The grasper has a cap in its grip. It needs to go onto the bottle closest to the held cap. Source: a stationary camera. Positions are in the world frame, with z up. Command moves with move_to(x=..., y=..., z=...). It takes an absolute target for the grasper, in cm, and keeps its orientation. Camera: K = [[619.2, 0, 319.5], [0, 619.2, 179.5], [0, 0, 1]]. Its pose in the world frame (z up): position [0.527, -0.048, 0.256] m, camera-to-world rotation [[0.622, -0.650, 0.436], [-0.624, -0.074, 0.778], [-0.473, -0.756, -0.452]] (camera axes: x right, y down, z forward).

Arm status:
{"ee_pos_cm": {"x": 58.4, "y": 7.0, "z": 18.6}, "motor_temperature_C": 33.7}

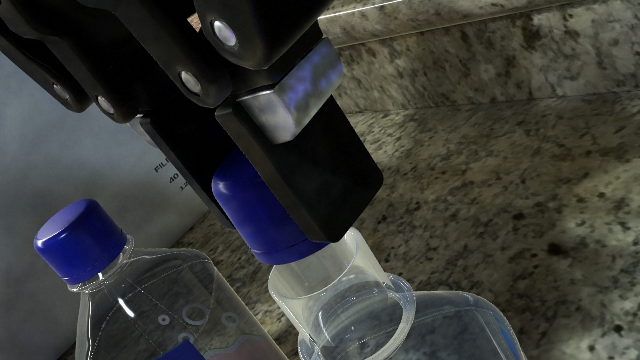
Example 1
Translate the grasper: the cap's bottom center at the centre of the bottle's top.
move_to(x=57.7, y=6.4, z=18.1)
